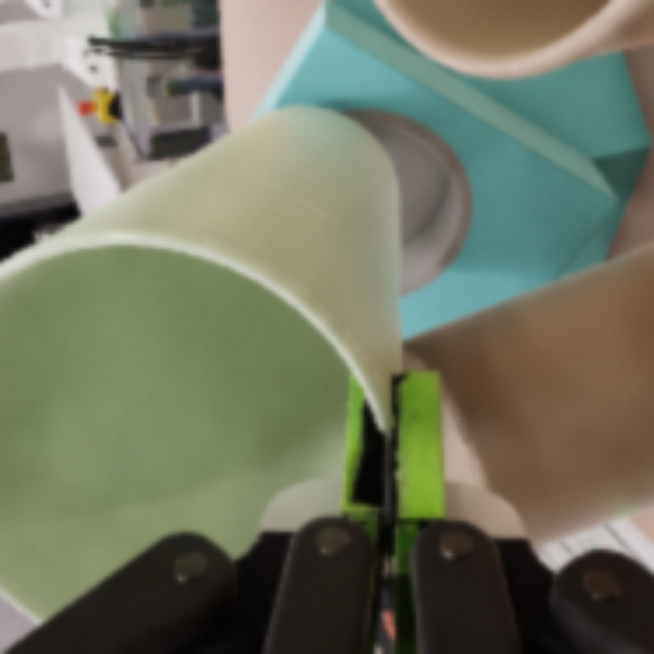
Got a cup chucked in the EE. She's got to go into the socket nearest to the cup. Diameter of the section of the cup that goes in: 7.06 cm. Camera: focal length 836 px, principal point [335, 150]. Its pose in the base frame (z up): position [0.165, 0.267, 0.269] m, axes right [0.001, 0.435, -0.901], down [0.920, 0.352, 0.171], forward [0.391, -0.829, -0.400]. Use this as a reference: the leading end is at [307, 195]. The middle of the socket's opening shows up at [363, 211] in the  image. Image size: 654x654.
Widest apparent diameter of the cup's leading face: 183 px
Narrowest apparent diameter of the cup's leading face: 171 px
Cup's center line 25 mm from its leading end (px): [294, 218]
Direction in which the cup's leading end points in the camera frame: [0.14, -0.25, 0.96]
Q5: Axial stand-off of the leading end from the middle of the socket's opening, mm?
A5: Can't tell exactly at this size: probably 0 to 15 mm. A closer look would settle it.
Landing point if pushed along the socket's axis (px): [307, 186]
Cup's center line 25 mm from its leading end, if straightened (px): [304, 228]
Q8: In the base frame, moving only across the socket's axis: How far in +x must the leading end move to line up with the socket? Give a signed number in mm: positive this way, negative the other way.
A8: 10
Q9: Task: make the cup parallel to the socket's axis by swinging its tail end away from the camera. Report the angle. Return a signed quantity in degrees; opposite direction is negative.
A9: 8
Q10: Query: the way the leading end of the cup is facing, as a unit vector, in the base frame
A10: [0.14, -0.82, -0.55]
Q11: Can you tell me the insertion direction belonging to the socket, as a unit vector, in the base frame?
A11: [0.00, -0.90, -0.43]
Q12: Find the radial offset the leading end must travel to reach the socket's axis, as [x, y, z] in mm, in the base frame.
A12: [10.3, 9.0, -18.7]
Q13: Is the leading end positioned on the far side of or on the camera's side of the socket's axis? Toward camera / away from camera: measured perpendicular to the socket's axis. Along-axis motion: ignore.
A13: Camera's side
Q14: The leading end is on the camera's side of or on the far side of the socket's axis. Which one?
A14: Camera's side
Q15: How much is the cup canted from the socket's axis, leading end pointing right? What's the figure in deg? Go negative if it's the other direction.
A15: 8
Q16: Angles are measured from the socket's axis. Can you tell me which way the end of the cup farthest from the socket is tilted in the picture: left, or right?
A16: Left
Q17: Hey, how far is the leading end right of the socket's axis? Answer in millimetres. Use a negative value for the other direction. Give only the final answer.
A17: -21
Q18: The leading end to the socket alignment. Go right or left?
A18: Right
